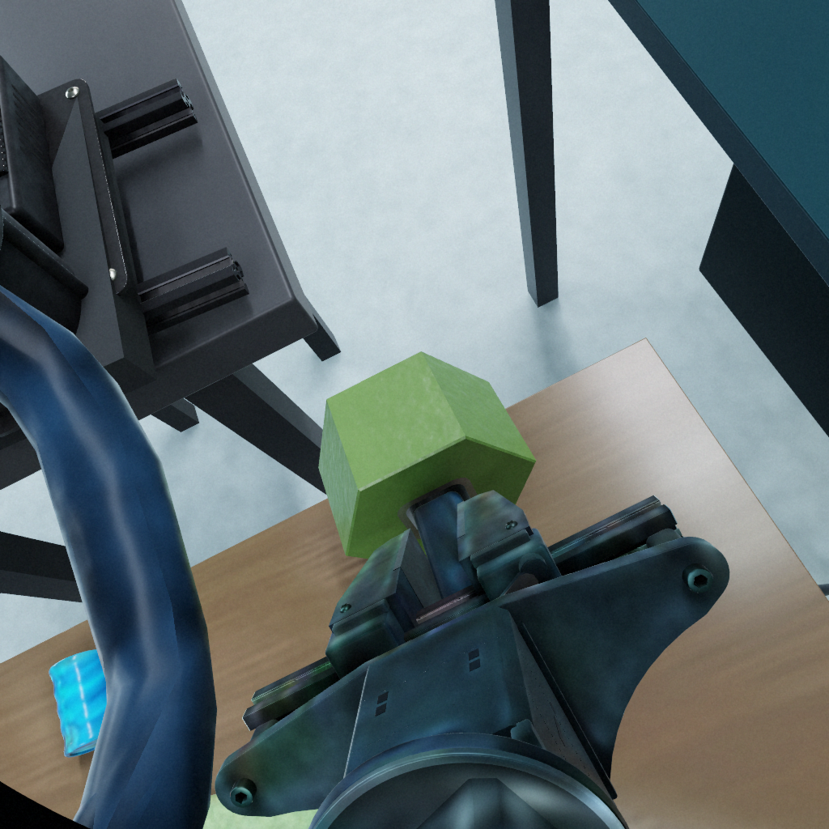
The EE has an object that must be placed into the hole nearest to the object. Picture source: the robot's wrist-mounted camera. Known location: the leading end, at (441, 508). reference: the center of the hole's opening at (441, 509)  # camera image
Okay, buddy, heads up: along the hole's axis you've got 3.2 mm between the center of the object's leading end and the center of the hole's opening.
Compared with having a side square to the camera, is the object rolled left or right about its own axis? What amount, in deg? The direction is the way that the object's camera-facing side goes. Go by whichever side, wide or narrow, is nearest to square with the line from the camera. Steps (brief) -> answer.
Across its leading end, its midline runs from (419, 519) to (462, 498)
Square to the camera, that would run from (418, 517) to (463, 500)
So it's rolled about 10° left
So: left, 10°
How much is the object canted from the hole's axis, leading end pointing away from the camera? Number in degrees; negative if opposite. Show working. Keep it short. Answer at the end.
If it were straight, the object would be seen about 59° from end-on
It's seen about 53° from end-on
Its rear end leans 59 - 53 = 6° toward the camera, so its leading end points away from the camera
So: 6
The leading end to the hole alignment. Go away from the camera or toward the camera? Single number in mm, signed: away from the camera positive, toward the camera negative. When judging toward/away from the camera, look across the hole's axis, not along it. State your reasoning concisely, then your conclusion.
Leading end at (441, 508), hole at (441, 509)
Gap along the axis ≈ 3.2 mm
Pushed straight in, it lands at (437, 500)
Its miss has a component of 9.9 px toward the camera
Scale that way ≈ 1.67 px/mm
Offset = 9.9 / 1.67 = 5.9 mm
So: 5.9
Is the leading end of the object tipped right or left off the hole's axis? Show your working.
Leading end at (441, 508)
20 mm back along its center line: (461, 562)
If it were straight, that would be at (465, 564)
The difference has a component of 3.3 px left
At about 3.53 px/mm, that's 3.3 / 3.53 = 0.9 mm
Its rear end leans asin(0.9 / 20) = 3° that way, so its leading end points right
So: right
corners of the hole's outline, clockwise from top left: (402, 509), (461, 480), (476, 509), (422, 536)
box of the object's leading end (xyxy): [410, 485, 470, 531]
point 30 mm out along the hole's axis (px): (478, 593)
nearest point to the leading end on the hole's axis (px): (444, 518)
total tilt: 7°
